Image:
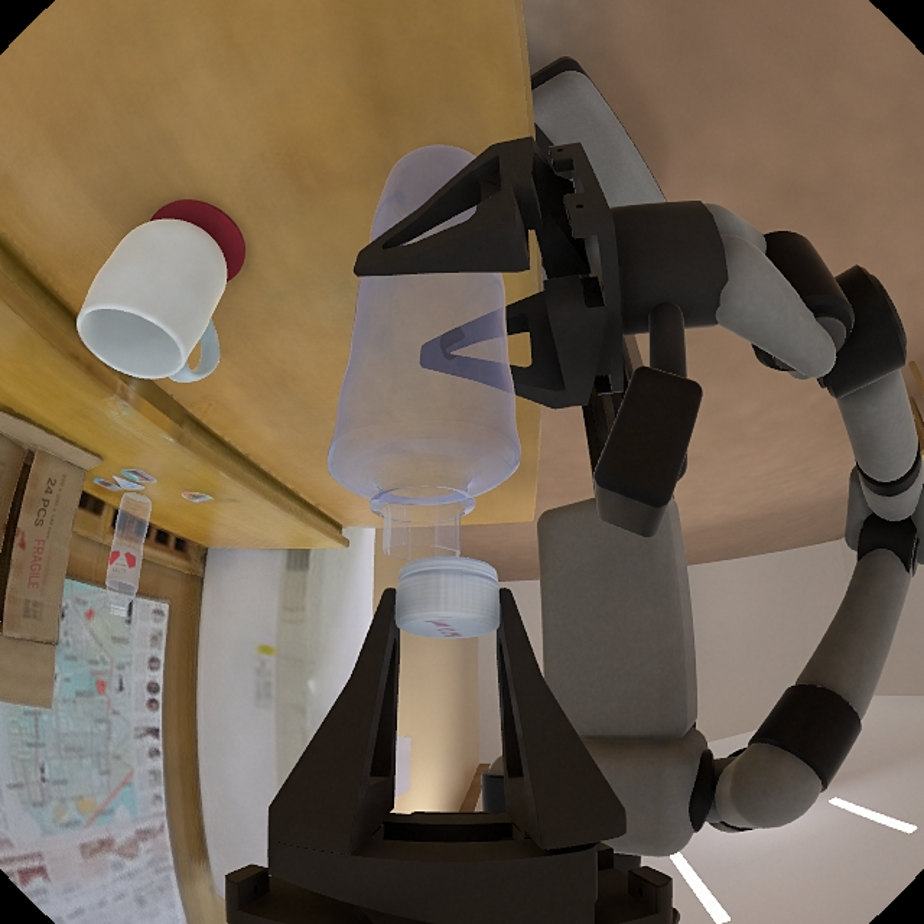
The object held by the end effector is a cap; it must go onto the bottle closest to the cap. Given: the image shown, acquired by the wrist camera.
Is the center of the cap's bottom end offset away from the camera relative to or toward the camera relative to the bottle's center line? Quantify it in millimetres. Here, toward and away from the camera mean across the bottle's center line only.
Hard to tell from this view: somewhere between 9.0 mm toward and 1.0 mm away. I'd look again from closer, or from another side.

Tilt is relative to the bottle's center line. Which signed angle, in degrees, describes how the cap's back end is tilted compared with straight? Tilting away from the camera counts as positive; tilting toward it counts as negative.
-11°

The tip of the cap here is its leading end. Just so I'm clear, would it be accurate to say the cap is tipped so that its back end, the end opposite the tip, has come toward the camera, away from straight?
Yes
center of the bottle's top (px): (421, 554)
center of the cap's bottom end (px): (448, 574)
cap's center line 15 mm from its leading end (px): (447, 618)
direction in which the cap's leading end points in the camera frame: [0.00, -0.81, 0.58]
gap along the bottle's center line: 7.4 mm
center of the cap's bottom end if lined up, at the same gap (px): (421, 575)
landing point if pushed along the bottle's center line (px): (448, 552)
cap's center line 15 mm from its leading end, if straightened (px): (448, 619)
